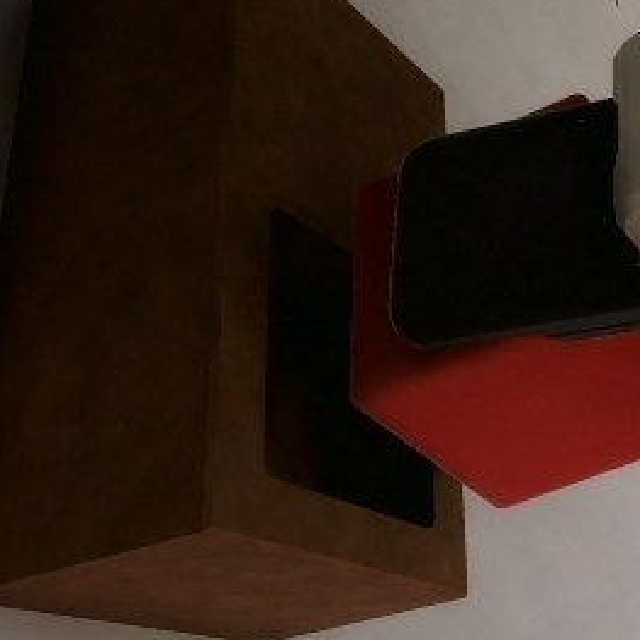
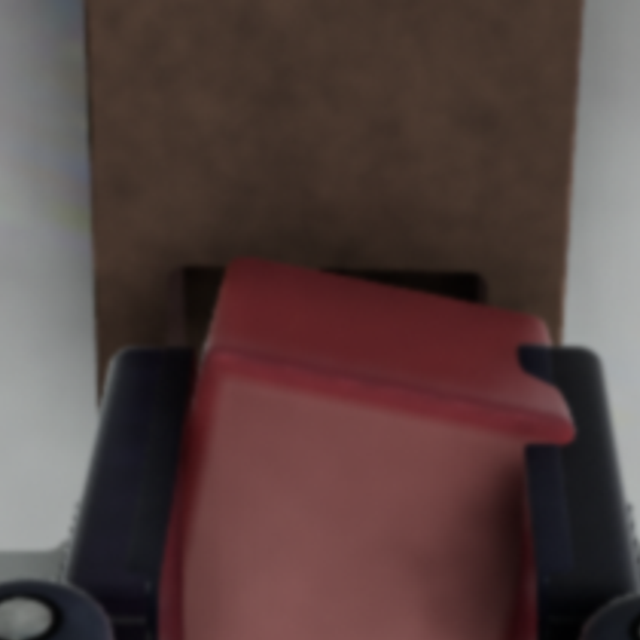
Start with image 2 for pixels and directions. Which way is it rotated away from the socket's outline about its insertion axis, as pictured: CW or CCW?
CW
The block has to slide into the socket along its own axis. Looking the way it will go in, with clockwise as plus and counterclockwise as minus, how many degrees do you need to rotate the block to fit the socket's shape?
-11°
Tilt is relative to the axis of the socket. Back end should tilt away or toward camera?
away
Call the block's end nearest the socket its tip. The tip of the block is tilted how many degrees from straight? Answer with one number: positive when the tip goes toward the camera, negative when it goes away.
-6°
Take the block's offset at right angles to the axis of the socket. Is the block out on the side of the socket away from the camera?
No
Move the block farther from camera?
Yes
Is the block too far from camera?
No
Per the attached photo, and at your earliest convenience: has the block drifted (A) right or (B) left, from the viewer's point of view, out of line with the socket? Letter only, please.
A
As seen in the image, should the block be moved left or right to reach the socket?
Left
